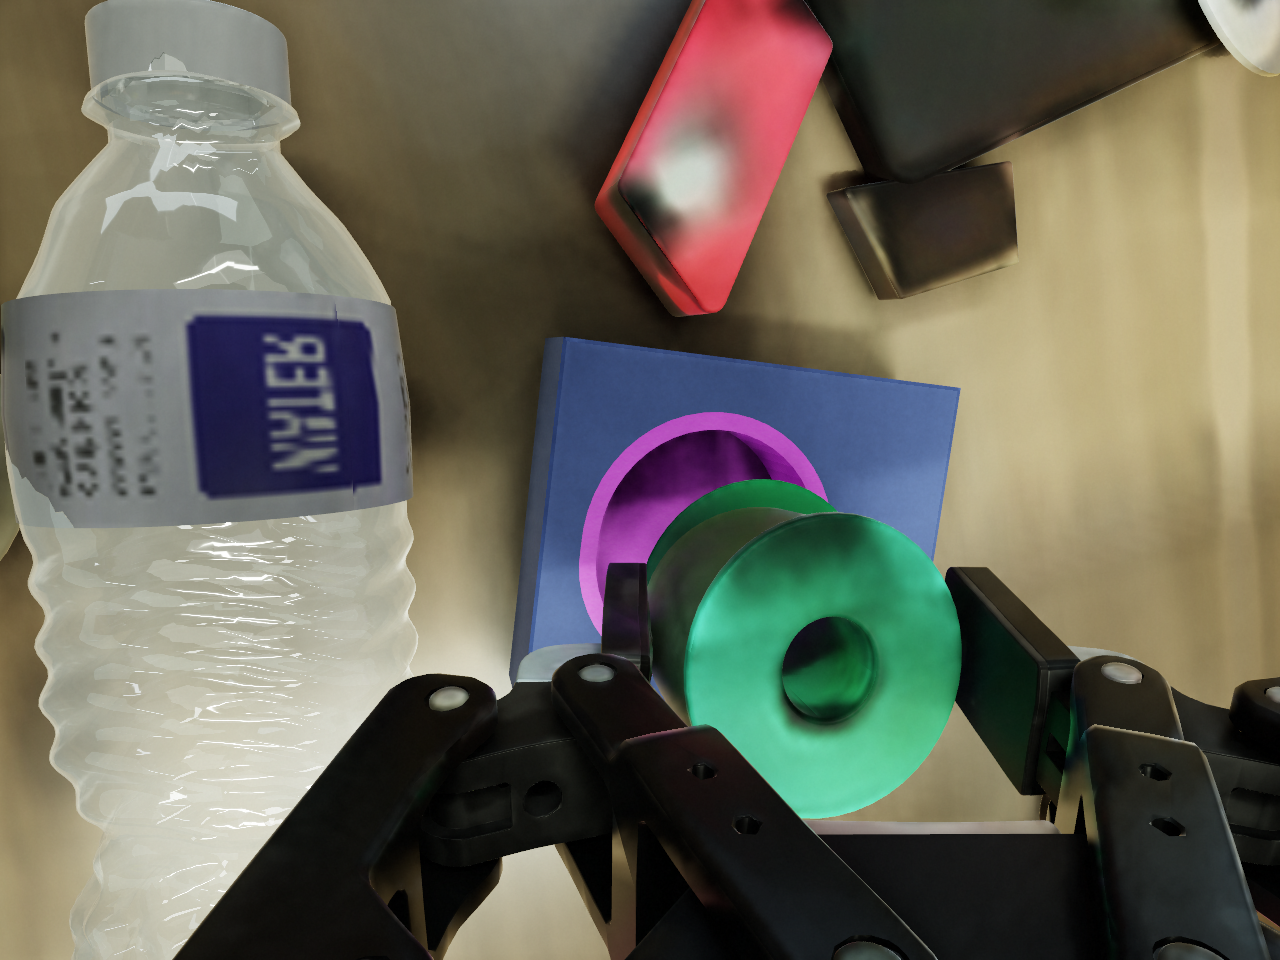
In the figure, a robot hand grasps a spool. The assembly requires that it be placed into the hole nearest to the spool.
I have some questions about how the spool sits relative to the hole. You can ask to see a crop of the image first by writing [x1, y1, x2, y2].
[340, 240, 850, 750]
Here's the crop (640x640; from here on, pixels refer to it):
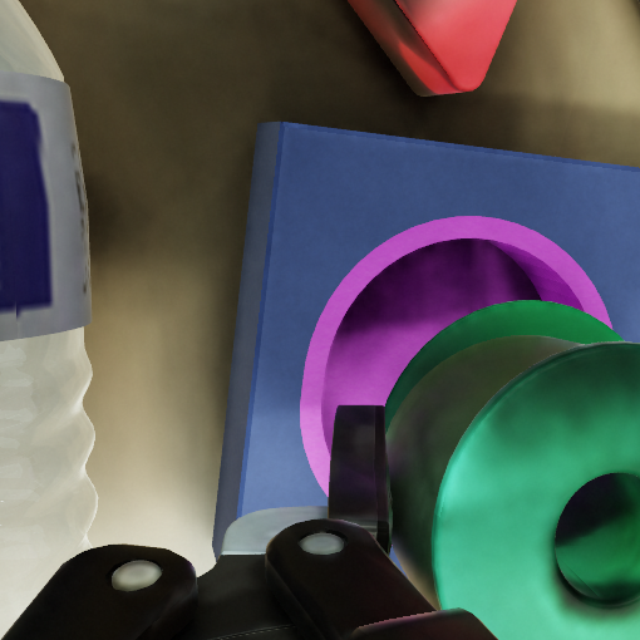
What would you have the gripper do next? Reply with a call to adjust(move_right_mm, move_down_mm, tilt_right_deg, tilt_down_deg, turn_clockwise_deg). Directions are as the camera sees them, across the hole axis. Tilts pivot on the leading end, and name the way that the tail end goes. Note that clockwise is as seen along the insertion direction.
adjust(-3.7, -7.2, 0, 0, 0)
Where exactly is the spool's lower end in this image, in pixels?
[520, 457]
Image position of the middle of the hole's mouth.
[464, 389]
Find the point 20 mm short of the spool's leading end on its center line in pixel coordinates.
[569, 495]
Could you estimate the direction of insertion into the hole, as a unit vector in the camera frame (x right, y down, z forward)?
[-0.22, -0.14, 0.97]
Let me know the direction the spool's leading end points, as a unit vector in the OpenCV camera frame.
[-0.23, -0.14, 0.96]
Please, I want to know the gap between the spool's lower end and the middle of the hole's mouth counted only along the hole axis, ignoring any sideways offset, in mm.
18.4
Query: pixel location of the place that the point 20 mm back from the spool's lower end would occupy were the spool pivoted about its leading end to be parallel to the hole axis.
[569, 495]
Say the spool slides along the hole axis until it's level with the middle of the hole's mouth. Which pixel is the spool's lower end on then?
[484, 429]
